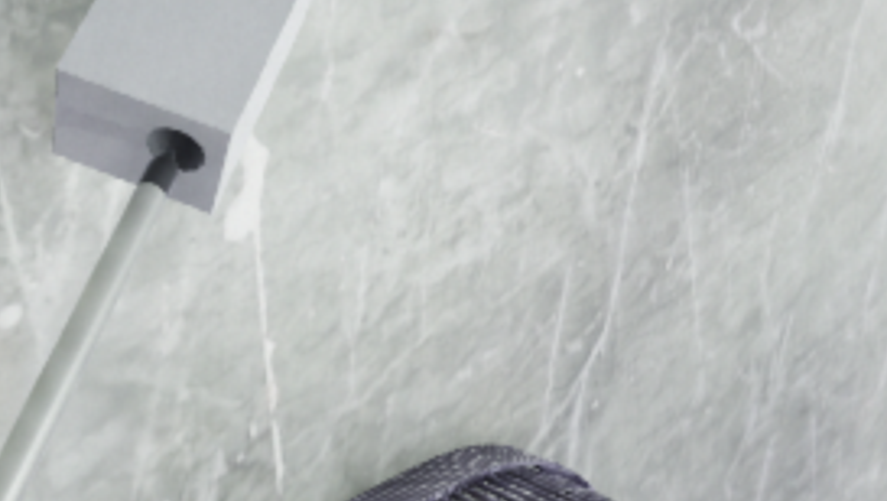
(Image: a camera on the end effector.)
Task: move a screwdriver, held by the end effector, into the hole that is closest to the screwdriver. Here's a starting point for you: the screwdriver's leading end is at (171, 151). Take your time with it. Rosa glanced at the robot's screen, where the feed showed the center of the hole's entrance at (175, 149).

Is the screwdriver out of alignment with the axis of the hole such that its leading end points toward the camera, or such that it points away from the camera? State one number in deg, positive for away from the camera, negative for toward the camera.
+15
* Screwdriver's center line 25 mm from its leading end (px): (131, 233)
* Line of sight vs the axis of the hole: 54°
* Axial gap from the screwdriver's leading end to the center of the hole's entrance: 0.8 mm
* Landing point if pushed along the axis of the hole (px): (173, 148)
